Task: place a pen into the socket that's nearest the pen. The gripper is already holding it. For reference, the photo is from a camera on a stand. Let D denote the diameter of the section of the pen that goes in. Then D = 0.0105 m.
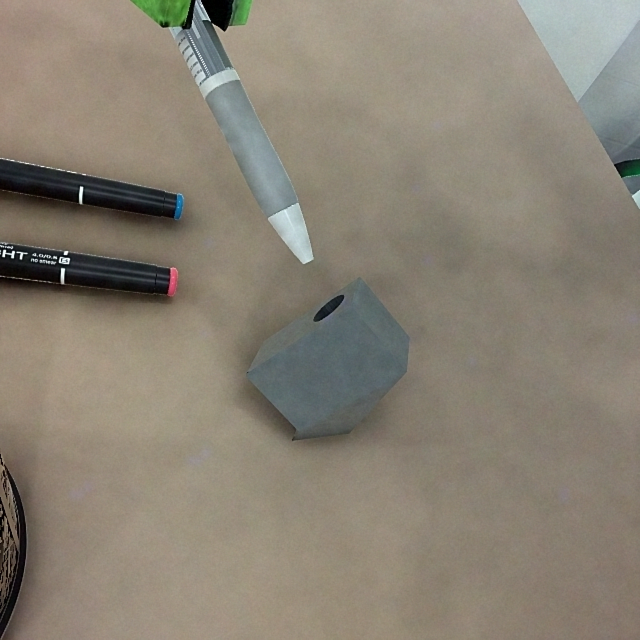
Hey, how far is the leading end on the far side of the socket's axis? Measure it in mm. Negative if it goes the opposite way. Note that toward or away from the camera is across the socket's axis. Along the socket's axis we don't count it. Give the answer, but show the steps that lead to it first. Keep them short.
Leading end at (308, 261), socket at (328, 308)
Gap along the axis ≈ 13.6 mm
Pushed straight in, it lands at (338, 297)
Its miss has a component of 1.4 px further from the camera
Scale that way ≈ 0.92 px/mm
Offset = 1.4 / 0.92 = 1.5 mm
Answer: 1.5
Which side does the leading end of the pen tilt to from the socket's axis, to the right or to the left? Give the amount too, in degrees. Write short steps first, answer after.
Leading end at (308, 261)
50 mm back along its center line: (223, 92)
If it were straight, that would be at (183, 113)
The difference has a component of 45.4 px to the right
At about 3.87 px/mm, that's 45.4 / 3.87 = 11.7 mm
Its rear end leans asin(11.7 / 50) = 14° that way, so its leading end points to the left
Answer: Left, 14°
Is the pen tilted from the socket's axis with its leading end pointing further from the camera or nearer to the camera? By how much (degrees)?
Nearer, 7°
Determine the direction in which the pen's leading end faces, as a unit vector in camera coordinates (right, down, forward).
[0.45, 0.88, 0.16]
